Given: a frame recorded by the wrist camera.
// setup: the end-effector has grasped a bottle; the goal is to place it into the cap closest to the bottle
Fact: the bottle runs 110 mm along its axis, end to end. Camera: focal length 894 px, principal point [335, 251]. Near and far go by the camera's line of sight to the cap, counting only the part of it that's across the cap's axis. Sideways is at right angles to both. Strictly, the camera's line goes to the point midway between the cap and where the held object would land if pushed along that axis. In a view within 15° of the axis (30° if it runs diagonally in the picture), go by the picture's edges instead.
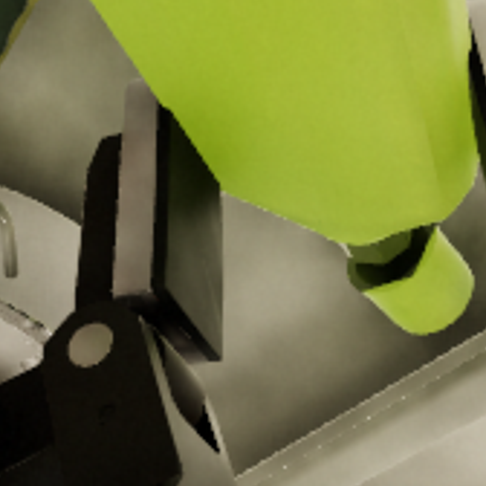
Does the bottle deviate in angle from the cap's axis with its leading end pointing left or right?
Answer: Left
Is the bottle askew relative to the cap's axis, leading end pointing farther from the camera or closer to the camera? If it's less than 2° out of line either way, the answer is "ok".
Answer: Farther
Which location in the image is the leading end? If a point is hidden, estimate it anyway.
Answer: [375, 229]
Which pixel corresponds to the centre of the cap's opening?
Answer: [390, 249]
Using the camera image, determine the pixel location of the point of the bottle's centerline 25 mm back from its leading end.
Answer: [348, 160]
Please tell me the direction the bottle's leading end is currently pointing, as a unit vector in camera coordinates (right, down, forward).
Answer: [0.21, 0.41, 0.89]
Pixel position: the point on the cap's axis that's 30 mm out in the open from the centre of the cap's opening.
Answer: [297, 148]
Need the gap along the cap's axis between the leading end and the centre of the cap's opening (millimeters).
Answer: 6.0
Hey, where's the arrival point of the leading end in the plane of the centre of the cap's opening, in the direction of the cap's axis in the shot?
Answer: [392, 247]
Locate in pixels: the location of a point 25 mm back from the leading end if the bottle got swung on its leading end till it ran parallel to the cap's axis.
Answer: [295, 143]
